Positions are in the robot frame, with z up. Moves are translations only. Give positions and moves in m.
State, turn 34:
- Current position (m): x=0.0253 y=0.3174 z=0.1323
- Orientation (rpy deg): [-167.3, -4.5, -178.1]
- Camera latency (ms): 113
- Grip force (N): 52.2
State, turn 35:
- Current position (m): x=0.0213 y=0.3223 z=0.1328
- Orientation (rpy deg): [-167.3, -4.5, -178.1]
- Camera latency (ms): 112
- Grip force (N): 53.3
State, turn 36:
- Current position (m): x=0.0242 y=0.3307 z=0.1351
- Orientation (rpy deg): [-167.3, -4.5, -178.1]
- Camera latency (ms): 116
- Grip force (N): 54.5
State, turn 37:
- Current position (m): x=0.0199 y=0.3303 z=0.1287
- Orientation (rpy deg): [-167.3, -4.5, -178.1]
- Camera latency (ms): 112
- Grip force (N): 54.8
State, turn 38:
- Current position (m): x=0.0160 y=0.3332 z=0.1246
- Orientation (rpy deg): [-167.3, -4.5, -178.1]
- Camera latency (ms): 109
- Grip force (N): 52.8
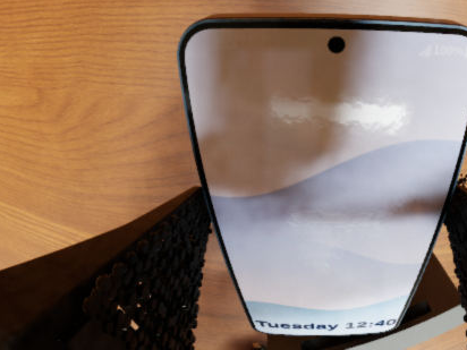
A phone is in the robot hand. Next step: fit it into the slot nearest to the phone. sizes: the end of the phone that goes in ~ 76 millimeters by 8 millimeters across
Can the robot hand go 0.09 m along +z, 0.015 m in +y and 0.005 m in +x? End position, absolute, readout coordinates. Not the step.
x=0.0210 y=0.3482 z=0.2146
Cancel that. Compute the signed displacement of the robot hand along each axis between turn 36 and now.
x=-0.0082 y=0.0025 z=-0.0105
